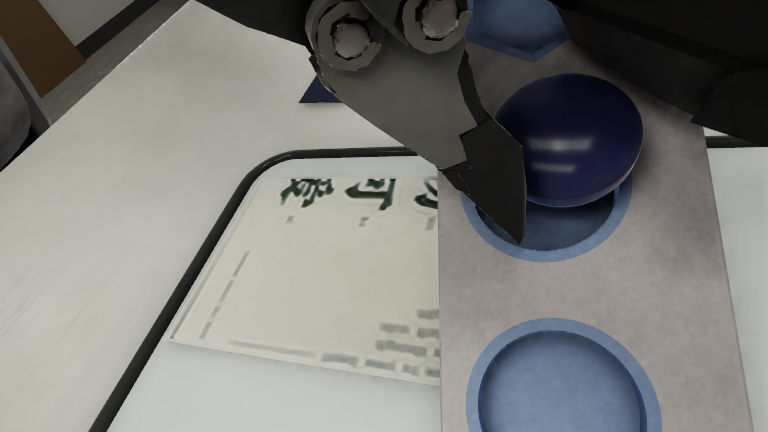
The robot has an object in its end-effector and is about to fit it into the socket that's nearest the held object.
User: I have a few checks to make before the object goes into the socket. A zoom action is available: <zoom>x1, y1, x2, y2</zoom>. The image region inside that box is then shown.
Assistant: <zoom>370, 0, 730, 360</zoom>
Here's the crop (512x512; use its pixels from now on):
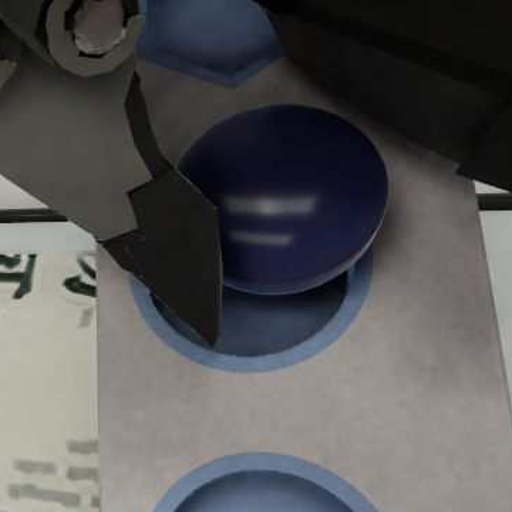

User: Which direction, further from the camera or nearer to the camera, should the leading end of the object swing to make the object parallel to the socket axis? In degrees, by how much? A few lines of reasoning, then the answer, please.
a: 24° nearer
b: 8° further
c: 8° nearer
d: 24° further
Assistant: If it were straight, the object would be seen about 22° from end-on
It's seen about 30° from end-on
Its rear end leans 30 - 22 = 8° further from the camera, so its leading end points nearer to the camera
=> b

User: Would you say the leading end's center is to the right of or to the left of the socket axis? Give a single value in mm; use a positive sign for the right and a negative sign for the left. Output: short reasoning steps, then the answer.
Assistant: Leading end at (272, 210), socket at (244, 258)
Gap along the axis ≈ 6.1 mm
Pushed straight in, it lands at (270, 224)
Its miss has a component of 23.3 px to the right
Scale that way ≈ 6.49 px/mm
Offset = 23.3 / 6.49 = 3.6 mm
=> 3.6

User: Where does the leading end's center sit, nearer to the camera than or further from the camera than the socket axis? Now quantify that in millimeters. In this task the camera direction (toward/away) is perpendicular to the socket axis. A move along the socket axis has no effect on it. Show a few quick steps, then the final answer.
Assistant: Leading end at (272, 210), socket at (244, 258)
Gap along the axis ≈ 6.1 mm
Pushed straight in, it lands at (270, 224)
Its miss has a component of 34.3 px further from the camera
Scale that way ≈ 5.83 px/mm
Offset = 34.3 / 5.83 = 5.9 mm
=> 5.9 mm further
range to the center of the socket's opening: 11.7 cm
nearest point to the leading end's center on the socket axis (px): (244, 245)
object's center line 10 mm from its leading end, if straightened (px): (275, 184)
